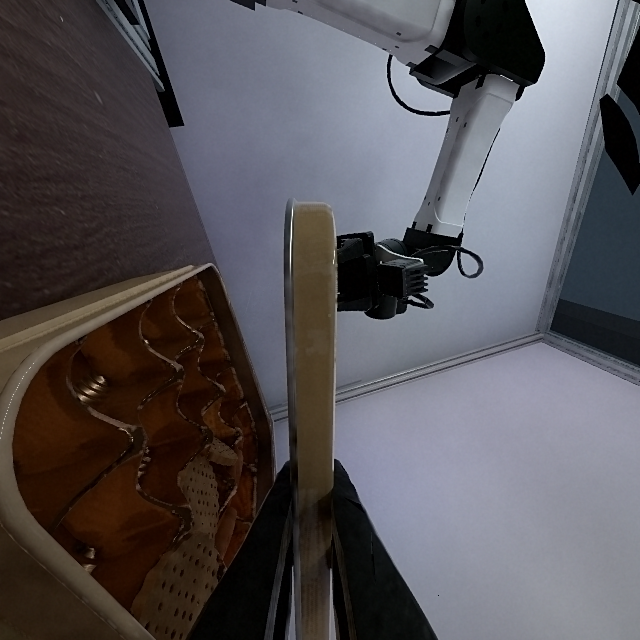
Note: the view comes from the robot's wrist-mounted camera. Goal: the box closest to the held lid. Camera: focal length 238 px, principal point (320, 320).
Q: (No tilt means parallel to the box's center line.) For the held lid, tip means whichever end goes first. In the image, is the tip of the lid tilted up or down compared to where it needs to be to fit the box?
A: up
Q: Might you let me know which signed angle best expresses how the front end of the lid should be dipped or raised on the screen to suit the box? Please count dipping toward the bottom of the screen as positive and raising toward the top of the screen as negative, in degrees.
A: +14.8°
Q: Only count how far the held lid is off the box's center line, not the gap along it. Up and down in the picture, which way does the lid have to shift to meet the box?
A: Down
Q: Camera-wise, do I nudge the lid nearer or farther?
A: nearer
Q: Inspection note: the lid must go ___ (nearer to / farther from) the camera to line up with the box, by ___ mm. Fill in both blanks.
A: Nearer to, 6 mm
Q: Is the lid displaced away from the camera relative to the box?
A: Yes
